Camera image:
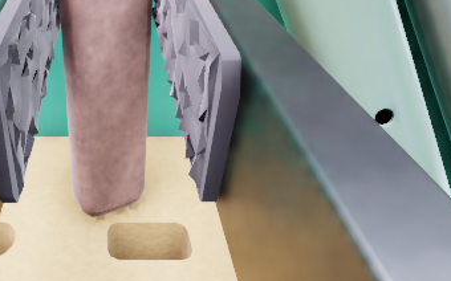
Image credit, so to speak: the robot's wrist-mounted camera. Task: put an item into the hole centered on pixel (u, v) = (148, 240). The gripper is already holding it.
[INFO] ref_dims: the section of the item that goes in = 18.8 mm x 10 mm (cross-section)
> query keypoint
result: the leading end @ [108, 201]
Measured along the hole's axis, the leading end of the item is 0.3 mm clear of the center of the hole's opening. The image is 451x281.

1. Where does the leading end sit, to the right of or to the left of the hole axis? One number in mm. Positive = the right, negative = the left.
-10.0

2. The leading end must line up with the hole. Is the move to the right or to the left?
right

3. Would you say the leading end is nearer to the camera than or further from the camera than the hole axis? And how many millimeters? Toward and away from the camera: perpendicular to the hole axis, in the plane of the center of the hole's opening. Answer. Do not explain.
further, 11.5 mm

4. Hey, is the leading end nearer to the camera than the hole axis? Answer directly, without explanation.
no

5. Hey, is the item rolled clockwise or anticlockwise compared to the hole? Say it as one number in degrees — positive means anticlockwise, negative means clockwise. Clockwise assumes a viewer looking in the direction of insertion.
26
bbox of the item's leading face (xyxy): [75, 182, 142, 224]
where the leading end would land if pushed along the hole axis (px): [108, 202]
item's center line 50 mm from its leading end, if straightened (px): [107, 21]
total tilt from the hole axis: 0°
